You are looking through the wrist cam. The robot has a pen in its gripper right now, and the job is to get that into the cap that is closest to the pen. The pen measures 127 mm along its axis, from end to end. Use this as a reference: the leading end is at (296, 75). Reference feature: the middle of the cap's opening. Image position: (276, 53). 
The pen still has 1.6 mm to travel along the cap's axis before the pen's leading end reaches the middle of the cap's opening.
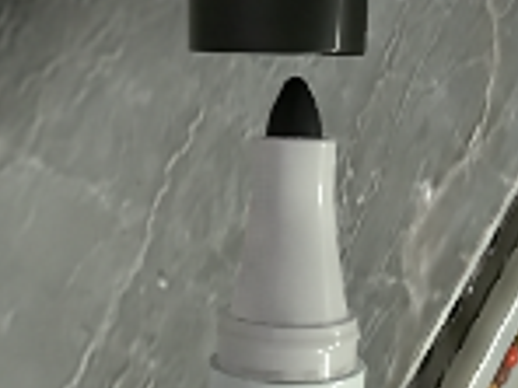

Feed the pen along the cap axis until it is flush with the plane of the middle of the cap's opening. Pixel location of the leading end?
(296, 54)

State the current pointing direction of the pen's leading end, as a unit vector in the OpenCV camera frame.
[0.03, -0.97, -0.25]

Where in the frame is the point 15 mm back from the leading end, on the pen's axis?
(290, 261)

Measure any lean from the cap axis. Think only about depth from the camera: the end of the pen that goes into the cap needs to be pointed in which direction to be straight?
Toward the camera

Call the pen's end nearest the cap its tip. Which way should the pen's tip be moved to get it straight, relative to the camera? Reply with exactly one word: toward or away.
toward

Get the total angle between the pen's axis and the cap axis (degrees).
4
